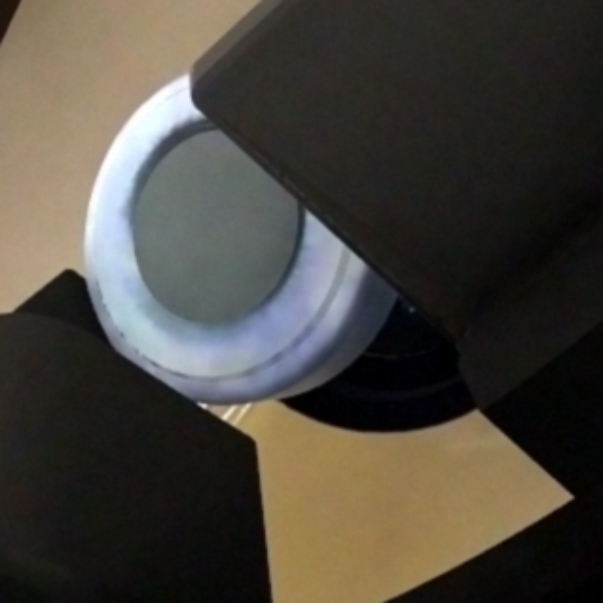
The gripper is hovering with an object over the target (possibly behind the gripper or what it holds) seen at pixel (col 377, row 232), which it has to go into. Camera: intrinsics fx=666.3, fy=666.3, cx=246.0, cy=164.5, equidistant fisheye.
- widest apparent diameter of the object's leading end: 321 px
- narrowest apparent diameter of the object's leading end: 277 px
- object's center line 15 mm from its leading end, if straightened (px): (219, 228)
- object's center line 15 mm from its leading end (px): (206, 224)

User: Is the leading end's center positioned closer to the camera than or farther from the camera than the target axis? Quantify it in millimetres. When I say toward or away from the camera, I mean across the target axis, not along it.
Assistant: farther, 20.6 mm

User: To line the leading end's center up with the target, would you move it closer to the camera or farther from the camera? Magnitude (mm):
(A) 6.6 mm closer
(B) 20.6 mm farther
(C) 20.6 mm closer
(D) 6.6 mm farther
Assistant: C
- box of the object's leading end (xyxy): [127, 82, 409, 400]

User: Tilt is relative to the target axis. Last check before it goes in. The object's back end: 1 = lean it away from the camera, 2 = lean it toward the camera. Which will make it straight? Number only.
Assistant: 2

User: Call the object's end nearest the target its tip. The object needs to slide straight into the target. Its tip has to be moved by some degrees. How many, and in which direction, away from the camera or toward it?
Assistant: 9 degrees, away from the camera.
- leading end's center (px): (252, 236)
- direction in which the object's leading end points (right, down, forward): [0.51, 0.23, 0.83]

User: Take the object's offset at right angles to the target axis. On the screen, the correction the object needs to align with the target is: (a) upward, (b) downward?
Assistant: (a) upward
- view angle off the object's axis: 31°
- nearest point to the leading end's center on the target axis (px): (371, 229)
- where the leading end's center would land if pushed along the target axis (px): (263, 239)
